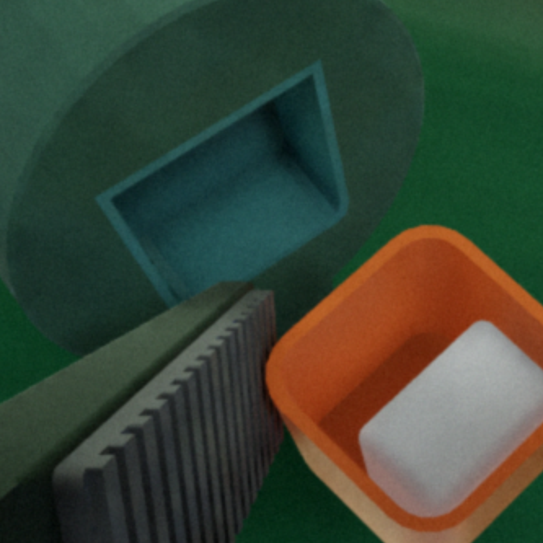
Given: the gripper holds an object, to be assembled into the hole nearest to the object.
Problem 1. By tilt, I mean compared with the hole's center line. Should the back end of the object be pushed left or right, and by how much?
Left, 7°
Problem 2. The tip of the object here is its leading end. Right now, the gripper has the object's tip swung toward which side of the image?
Left
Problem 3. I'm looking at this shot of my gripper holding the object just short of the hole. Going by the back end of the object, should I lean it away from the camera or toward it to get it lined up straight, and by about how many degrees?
Toward the camera, 5°
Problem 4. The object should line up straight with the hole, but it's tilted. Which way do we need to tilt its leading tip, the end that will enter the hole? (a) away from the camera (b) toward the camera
a
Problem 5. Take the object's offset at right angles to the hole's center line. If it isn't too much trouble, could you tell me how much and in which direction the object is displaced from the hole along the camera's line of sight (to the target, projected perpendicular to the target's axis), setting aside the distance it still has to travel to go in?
3.3 mm toward the camera
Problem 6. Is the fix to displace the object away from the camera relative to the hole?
Yes
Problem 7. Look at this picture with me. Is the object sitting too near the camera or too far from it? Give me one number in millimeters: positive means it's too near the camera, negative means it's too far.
+3.3 mm
